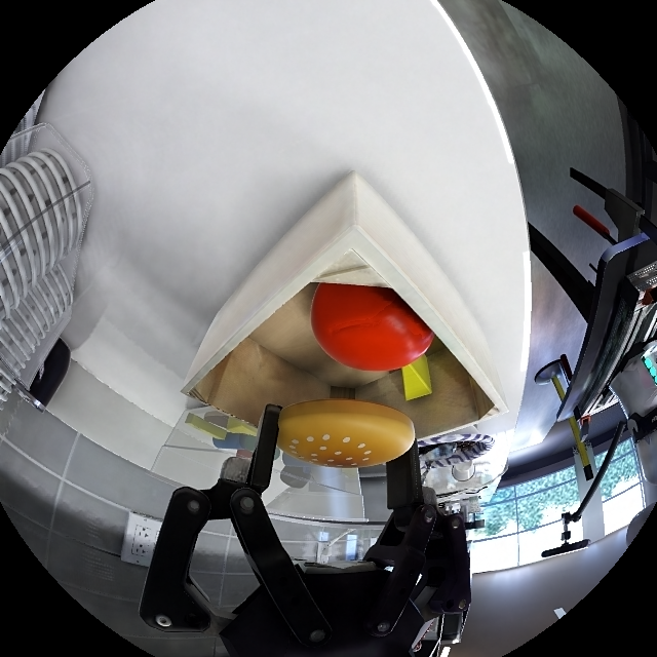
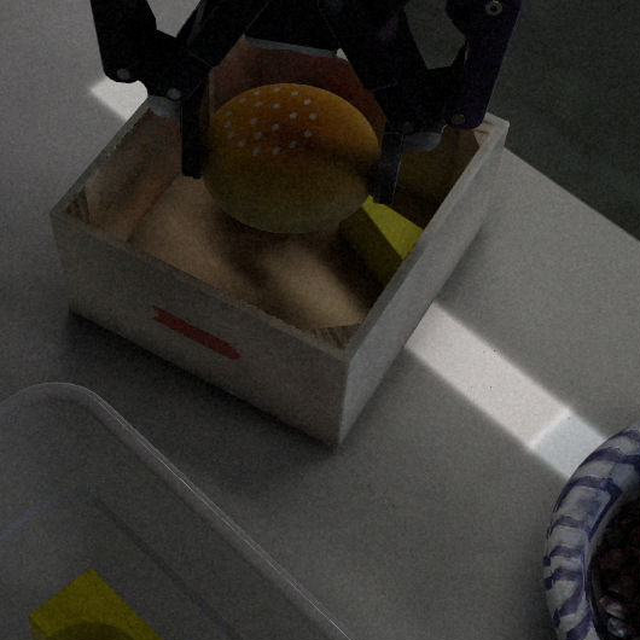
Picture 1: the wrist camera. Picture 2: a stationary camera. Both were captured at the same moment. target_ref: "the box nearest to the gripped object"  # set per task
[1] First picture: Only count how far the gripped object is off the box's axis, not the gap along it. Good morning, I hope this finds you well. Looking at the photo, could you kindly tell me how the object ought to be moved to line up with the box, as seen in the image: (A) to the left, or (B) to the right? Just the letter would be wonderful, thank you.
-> A

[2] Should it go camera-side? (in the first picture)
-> Yes.

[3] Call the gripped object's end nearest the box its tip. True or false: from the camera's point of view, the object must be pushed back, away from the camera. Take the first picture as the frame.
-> False

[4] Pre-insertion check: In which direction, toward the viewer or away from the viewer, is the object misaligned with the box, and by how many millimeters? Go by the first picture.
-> Away from the viewer, 5.1 mm
